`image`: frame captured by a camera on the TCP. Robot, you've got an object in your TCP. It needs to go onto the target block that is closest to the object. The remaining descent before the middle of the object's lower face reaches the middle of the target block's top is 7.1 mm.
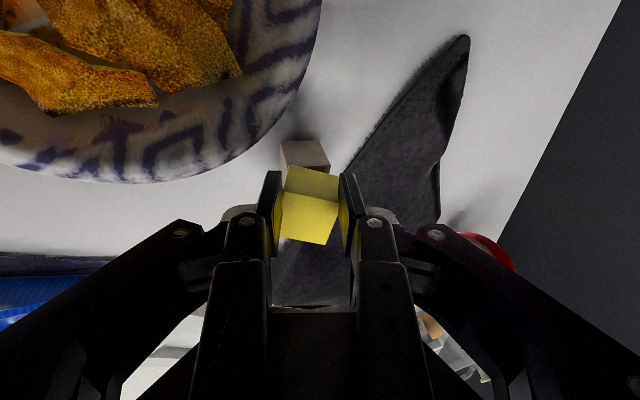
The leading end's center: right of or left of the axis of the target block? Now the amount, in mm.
left, 2.3 mm
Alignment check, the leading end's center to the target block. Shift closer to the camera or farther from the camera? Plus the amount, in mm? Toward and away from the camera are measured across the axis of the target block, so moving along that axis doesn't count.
closer, 1.1 mm
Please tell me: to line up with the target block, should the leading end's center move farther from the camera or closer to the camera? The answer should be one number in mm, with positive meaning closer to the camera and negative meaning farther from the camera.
1.1
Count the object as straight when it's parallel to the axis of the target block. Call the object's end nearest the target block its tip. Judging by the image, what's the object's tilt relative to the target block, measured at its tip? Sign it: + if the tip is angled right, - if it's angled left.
11°
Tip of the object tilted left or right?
Right
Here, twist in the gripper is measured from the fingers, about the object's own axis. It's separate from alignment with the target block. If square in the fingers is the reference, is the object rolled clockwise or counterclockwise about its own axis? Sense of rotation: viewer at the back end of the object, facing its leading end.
clockwise
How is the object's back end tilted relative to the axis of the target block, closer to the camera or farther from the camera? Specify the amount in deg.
closer, 15°
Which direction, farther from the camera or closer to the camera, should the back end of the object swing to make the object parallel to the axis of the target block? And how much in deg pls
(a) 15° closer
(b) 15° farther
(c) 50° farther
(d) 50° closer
b
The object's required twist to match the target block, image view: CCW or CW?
CCW
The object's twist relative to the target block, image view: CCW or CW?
CW
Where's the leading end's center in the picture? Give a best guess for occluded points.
(307, 190)
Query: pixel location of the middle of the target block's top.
(308, 180)
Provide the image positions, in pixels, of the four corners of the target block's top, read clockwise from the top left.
(287, 167), (331, 165), (325, 192), (284, 196)
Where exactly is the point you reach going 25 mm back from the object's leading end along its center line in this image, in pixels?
(307, 216)
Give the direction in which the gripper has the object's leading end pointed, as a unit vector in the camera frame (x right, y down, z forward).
[-0.04, -0.55, 0.83]
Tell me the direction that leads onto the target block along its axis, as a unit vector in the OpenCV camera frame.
[-0.29, -0.67, 0.68]
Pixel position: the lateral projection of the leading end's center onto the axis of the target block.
(311, 188)
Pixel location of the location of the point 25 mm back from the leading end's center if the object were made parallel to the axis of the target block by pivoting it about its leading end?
(320, 221)
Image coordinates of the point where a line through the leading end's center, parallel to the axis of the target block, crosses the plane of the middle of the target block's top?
(305, 183)
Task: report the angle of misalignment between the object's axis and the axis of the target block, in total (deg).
18°
